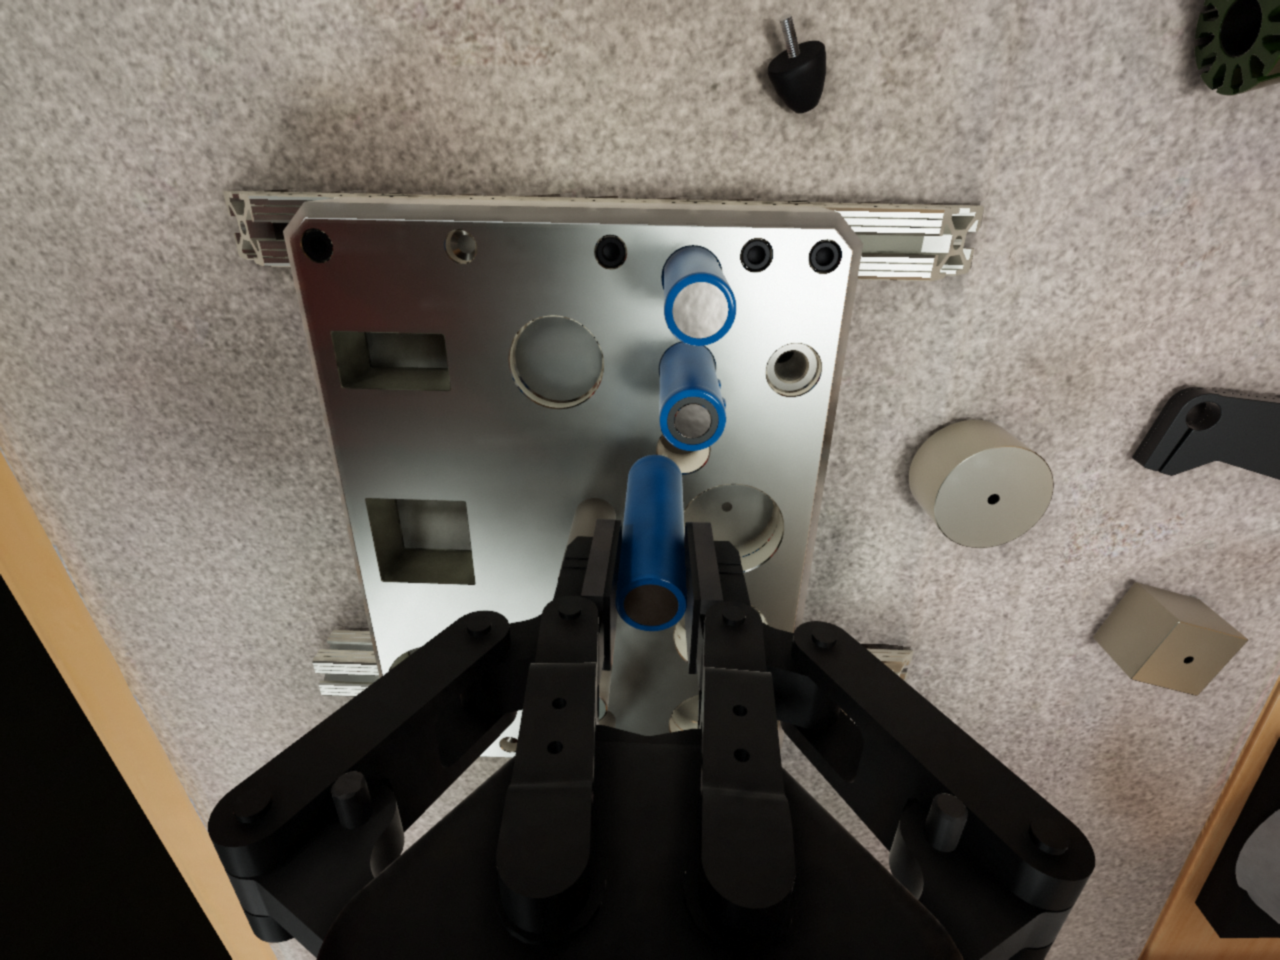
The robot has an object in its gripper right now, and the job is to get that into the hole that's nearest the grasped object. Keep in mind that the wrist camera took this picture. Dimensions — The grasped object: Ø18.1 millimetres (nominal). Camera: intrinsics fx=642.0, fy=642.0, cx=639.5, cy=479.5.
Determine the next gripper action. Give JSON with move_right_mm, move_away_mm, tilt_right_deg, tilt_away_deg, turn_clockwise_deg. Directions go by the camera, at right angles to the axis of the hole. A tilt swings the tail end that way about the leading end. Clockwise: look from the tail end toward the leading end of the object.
{"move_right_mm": 10.1, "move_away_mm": -2.5, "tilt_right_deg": 1, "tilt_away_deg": -4, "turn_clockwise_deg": 0}
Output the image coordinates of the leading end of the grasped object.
(655, 477)
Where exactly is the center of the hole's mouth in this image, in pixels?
(683, 450)
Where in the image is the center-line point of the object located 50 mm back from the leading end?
(652, 571)
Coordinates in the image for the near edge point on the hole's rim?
(682, 425)
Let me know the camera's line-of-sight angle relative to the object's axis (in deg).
31°
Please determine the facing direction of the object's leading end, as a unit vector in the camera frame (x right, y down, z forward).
[0.04, -0.51, 0.86]
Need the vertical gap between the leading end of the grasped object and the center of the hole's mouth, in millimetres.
16.1 mm
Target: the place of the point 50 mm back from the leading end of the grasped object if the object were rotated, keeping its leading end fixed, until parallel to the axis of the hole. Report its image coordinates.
(653, 559)
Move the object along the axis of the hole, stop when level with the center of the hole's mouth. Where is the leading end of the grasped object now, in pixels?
(655, 457)
